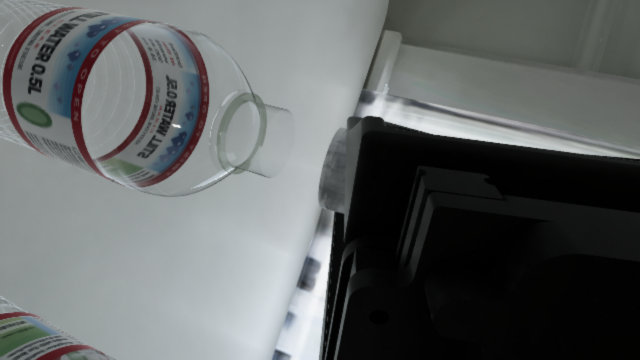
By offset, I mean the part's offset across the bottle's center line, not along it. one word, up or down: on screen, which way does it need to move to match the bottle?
up
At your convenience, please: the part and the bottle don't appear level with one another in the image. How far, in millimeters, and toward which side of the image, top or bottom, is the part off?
Toward the bottom, 3 mm
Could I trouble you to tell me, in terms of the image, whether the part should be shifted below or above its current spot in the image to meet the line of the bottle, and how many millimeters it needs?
Above, 3 mm
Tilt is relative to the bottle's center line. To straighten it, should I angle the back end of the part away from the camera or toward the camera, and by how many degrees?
Toward the camera, 5 degrees
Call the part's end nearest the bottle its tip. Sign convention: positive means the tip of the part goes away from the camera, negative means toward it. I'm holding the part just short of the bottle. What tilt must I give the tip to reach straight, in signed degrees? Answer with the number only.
5
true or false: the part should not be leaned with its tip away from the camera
false
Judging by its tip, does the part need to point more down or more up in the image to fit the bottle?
up
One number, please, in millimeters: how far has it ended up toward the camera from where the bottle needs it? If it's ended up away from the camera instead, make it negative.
-6 mm
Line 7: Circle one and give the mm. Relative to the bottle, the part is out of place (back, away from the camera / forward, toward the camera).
Back, away from the camera, 6 mm
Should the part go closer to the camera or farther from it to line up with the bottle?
Closer
